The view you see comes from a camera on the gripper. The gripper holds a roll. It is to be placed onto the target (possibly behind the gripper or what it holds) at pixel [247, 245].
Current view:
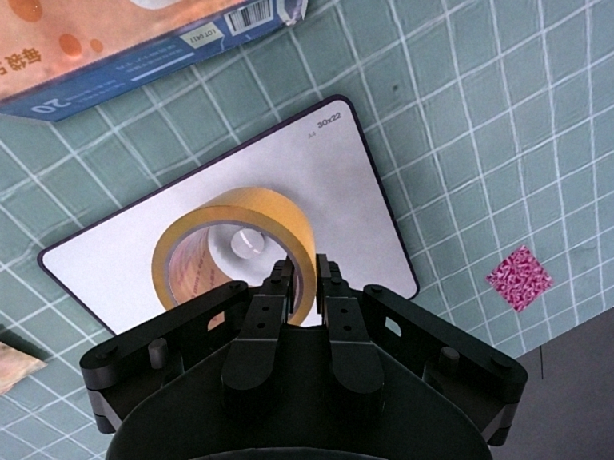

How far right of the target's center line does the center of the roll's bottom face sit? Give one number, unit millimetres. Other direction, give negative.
+6.4
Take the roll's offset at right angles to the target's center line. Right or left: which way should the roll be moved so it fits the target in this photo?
left
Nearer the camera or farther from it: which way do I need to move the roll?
Farther from it.
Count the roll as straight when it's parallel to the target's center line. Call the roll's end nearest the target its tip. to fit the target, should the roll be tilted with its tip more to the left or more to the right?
left
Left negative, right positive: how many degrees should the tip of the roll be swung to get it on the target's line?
-7°
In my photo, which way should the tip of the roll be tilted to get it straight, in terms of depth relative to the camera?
Away from the camera
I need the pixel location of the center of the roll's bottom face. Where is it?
[255, 245]
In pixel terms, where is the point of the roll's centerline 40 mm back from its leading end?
[241, 271]
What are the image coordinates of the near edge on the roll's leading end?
[268, 189]
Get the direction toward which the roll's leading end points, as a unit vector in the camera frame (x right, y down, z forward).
[0.01, -0.35, 0.94]
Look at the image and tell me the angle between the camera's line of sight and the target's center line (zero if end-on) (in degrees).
23 degrees
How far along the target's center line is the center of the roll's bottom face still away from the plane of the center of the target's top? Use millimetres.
20.3 mm
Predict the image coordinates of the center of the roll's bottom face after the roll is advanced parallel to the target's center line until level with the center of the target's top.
[257, 237]
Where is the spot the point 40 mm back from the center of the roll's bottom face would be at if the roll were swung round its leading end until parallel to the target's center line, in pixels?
[250, 269]
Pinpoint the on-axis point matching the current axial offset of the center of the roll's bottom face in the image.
[244, 254]
